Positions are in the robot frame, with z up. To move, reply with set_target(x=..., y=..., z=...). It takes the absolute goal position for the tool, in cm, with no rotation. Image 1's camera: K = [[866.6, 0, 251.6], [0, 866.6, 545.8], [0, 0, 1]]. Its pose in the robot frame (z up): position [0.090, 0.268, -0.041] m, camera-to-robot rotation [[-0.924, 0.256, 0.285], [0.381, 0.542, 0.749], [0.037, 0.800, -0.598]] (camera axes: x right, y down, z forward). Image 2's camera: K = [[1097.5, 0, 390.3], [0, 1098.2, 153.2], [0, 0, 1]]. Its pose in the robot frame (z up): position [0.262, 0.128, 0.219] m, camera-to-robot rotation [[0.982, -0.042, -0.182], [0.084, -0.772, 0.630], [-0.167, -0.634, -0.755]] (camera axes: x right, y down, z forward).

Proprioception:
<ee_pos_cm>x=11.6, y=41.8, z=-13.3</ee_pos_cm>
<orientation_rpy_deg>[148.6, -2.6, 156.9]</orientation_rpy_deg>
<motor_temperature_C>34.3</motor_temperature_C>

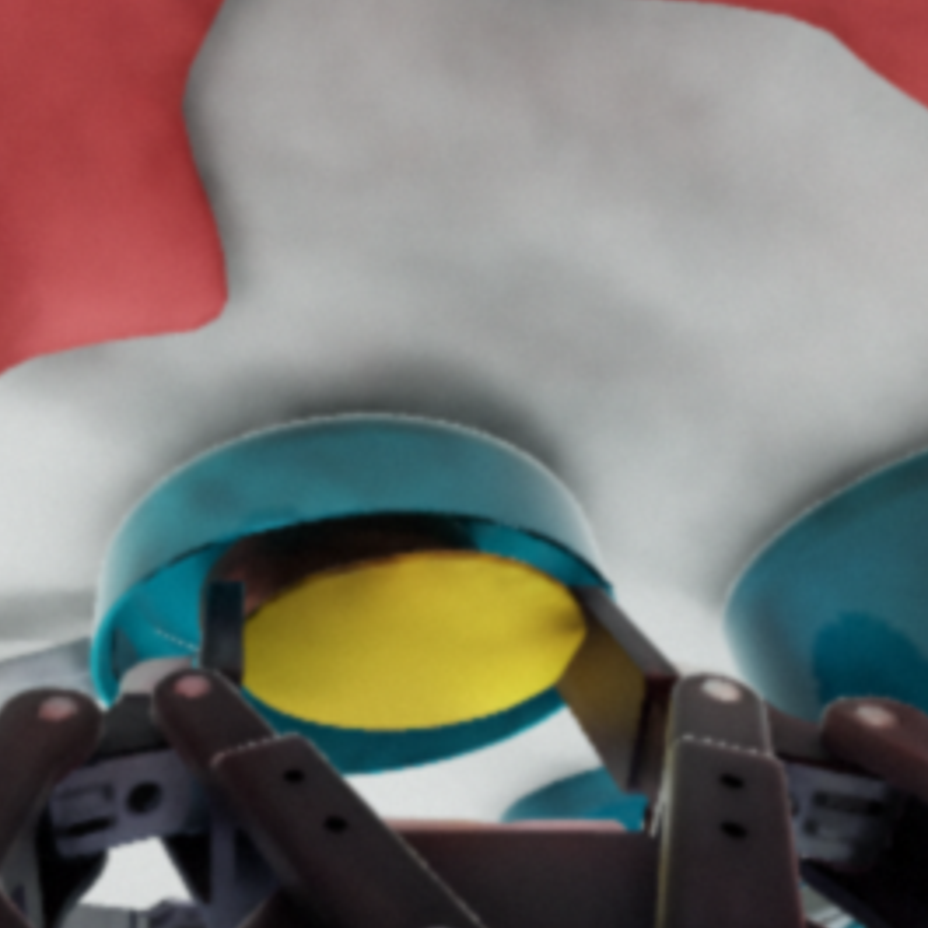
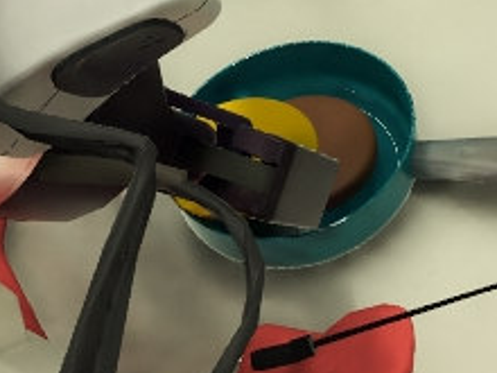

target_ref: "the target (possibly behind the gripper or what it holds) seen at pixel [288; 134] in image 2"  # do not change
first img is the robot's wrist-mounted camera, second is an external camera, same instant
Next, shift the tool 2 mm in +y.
set_target(x=11.6, y=42.0, z=-13.3)
